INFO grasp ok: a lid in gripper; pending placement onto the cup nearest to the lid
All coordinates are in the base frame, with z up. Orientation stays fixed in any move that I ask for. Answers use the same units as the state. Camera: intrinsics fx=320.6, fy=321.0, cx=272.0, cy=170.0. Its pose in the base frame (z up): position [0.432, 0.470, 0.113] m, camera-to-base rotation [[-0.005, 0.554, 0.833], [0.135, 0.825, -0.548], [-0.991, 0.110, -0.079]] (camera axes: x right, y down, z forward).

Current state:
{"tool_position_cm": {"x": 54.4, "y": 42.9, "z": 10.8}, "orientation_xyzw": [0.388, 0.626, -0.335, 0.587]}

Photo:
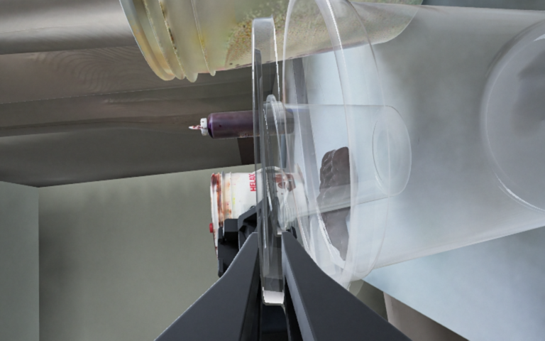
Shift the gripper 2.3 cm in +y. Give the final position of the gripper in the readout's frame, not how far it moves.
{"x": 54.4, "y": 45.2, "z": 10.8}
